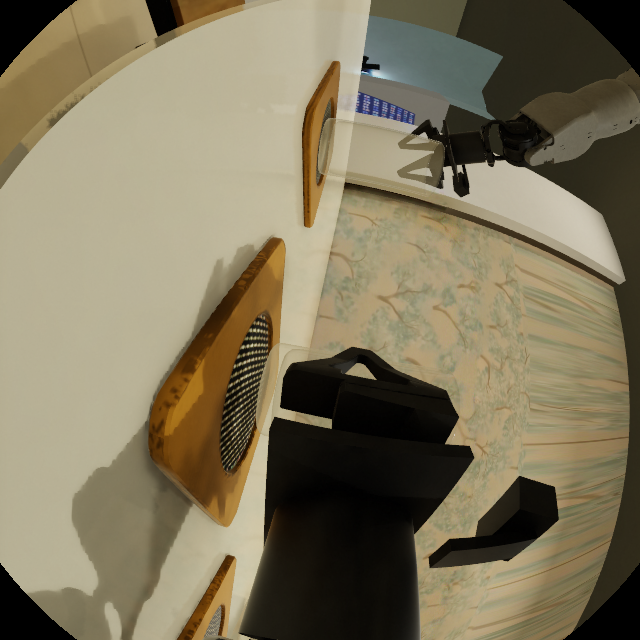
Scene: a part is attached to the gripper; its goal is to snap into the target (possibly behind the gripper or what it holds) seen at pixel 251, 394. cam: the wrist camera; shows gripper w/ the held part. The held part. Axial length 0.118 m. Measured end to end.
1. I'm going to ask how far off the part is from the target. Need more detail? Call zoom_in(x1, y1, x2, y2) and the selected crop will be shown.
zoom_in(90, 230, 420, 560)
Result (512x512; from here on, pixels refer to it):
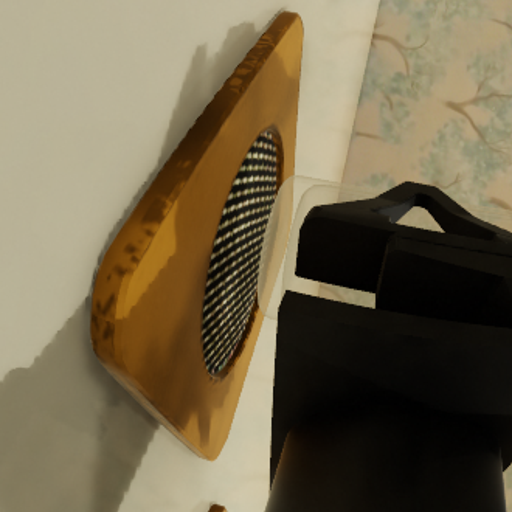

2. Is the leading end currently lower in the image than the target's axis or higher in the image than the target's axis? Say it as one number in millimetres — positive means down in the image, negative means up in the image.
-6.4

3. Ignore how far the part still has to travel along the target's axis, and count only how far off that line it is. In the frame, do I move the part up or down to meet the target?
down

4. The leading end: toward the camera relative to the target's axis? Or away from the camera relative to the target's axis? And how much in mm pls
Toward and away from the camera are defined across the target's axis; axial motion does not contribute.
Can't tell exactly from this view: somewhere between 10.0 mm away and 22.0 mm away. A closer look or another angle would help.

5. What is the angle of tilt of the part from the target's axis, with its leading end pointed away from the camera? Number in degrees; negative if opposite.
1

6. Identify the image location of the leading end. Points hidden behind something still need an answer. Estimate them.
[275, 245]

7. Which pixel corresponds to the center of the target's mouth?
[250, 255]

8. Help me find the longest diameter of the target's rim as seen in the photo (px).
252 px

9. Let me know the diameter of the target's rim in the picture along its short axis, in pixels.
59 px

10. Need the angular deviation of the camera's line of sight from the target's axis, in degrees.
78 deg

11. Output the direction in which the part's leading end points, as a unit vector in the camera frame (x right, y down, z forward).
[-0.98, -0.17, 0.04]

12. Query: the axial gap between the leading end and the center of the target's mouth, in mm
5.4 mm
